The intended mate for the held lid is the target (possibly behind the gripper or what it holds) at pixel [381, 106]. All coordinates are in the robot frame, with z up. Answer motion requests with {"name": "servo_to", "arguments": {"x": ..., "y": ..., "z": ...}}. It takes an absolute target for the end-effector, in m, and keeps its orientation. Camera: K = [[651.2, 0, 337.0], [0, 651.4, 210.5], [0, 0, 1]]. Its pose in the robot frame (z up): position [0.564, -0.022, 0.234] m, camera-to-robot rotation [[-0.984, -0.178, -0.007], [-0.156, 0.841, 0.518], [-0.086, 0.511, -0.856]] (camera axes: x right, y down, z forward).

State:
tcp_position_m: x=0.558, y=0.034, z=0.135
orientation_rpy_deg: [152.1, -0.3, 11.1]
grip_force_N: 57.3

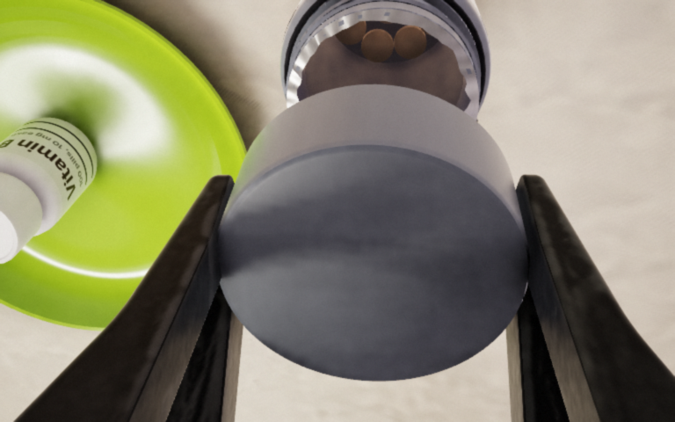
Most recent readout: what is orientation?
[152.1, -0.3, 11.1]
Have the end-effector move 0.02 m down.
{"name": "servo_to", "arguments": {"x": 0.558, "y": 0.034, "z": 0.115}}
